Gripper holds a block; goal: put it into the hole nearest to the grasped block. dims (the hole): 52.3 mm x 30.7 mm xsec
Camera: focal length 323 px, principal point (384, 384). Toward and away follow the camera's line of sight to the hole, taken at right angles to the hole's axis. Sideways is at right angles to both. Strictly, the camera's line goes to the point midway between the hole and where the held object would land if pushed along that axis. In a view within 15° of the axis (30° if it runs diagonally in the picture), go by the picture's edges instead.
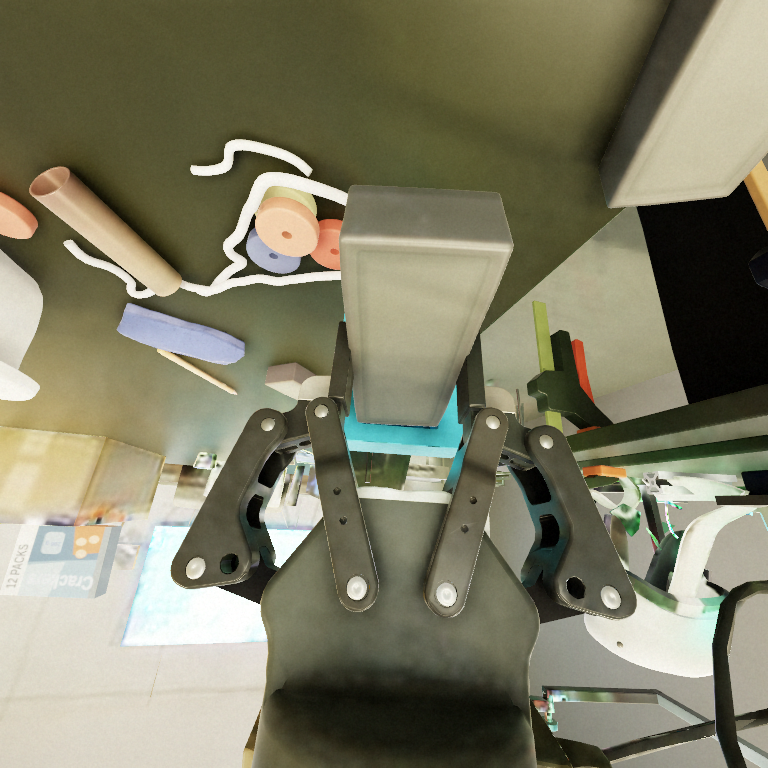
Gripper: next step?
Tilt the block's rear end 8° right and 8° closer to the camera, pivoting on its leading end. Move the block 0.8 mm right and 3.5 mm farther from the camera. Then push it straight in.
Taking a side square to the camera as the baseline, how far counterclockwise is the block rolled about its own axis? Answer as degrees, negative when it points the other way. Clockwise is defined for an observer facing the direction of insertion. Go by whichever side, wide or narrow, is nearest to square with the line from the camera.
+6
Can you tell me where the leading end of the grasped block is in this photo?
(397, 404)
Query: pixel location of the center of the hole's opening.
(399, 403)
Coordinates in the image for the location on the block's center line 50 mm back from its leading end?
(404, 358)
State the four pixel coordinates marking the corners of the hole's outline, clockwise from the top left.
(362, 378), (438, 385), (438, 429), (358, 423)
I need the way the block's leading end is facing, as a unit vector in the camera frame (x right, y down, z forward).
[-0.03, 0.52, 0.85]
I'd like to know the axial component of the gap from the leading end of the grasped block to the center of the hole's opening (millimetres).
6.6 mm
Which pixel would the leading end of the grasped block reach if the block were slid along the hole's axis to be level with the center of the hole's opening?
(396, 407)
